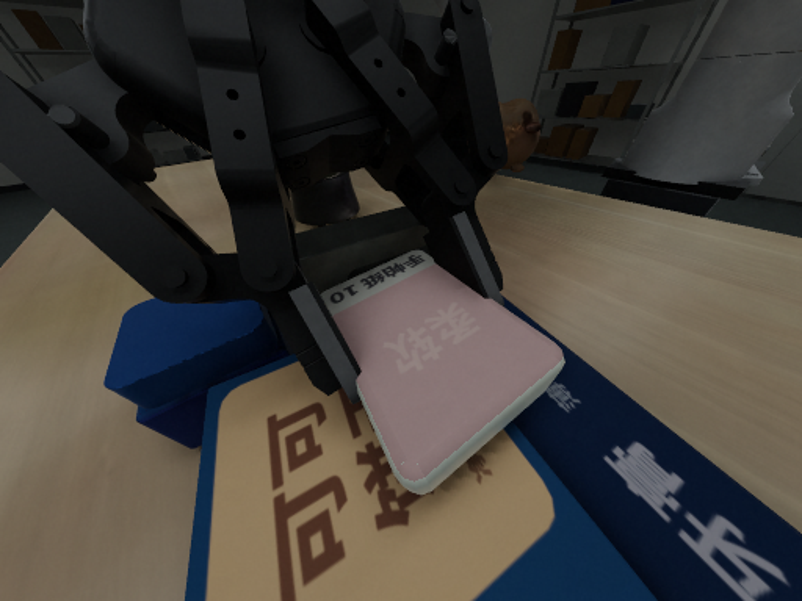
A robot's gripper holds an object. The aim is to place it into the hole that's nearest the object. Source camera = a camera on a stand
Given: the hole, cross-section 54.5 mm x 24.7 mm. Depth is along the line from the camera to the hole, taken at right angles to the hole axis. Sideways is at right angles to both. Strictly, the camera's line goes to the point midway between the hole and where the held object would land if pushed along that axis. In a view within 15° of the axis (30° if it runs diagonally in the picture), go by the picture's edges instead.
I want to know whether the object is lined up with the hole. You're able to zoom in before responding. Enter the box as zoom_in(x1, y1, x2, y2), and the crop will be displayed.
zoom_in(170, 150, 530, 510)
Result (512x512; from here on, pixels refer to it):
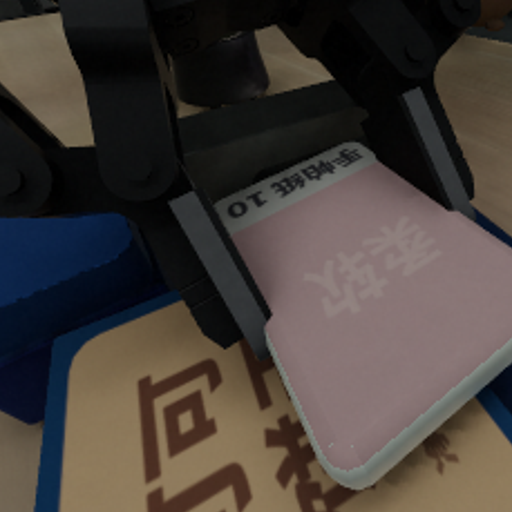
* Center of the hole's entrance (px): [327, 177]
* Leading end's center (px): [291, 191]
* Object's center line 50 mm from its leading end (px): [380, 304]
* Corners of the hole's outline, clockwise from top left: [249, 173], [391, 126], [385, 181], [262, 230]
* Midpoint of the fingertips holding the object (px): [355, 265]
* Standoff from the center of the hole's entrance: 2.8 mm
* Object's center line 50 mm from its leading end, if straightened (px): [381, 301]
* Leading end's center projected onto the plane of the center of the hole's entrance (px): [287, 187]

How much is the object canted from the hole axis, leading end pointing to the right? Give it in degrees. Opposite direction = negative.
1

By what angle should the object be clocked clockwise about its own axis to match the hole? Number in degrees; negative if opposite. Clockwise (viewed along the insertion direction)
7

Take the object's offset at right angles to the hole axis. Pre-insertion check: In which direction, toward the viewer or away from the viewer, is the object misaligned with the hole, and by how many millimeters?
Toward the viewer, 9.5 mm

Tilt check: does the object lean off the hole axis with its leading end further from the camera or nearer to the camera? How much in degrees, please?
Nearer, 1 degree

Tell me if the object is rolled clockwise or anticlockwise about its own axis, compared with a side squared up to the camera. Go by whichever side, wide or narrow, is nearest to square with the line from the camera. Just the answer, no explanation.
Clockwise
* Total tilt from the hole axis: 1 degree
